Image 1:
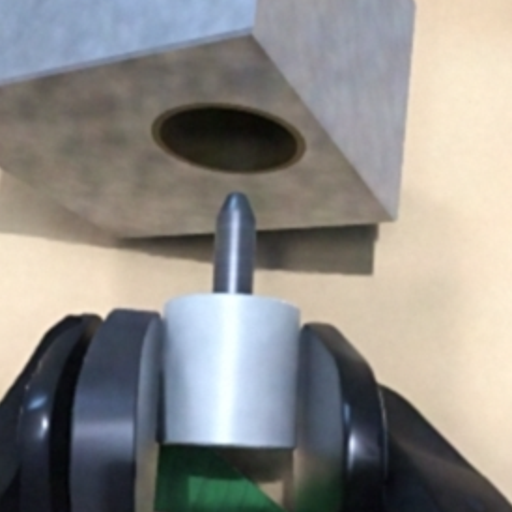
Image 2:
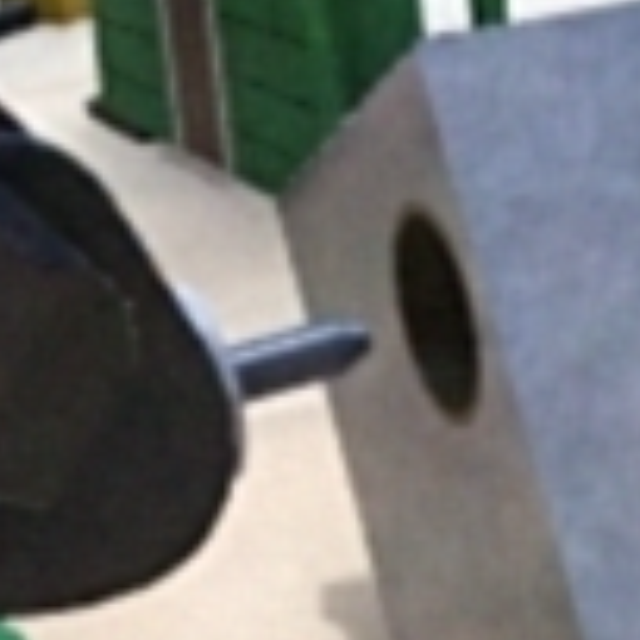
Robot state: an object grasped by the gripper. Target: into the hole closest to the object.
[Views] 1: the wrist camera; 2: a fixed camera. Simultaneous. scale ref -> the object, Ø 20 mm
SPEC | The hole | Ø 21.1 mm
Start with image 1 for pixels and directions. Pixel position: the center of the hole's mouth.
(228, 142)

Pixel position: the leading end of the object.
(237, 194)

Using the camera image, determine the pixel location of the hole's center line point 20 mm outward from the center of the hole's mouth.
(211, 267)

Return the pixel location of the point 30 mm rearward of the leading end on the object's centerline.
(227, 394)

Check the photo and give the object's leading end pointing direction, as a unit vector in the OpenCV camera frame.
[0.05, -0.99, 0.16]

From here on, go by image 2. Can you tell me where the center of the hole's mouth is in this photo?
(434, 314)

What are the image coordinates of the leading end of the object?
(367, 338)

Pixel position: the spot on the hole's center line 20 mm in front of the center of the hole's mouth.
(248, 355)

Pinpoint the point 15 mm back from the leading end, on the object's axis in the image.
(230, 378)

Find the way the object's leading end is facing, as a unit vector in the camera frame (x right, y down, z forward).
[0.94, -0.24, 0.25]

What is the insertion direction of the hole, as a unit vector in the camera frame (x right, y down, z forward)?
[0.96, -0.19, 0.19]

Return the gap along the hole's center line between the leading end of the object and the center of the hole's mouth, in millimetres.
8.2 mm

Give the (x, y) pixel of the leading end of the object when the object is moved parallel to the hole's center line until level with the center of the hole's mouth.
(444, 321)

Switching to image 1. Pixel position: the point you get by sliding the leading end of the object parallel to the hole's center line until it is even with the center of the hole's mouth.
(243, 143)

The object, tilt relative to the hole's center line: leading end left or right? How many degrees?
Left, 4.5°

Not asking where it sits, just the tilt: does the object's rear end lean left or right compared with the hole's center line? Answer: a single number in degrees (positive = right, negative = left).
4.5

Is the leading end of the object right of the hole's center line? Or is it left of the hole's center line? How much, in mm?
Right, 2.4 mm

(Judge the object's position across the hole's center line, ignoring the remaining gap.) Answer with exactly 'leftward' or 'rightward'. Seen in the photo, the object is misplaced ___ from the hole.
rightward

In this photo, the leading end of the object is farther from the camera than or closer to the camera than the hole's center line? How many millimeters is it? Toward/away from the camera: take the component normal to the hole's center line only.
0.0 mm

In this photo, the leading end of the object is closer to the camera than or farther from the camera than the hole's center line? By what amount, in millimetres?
0.0 mm

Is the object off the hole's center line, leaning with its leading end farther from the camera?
No
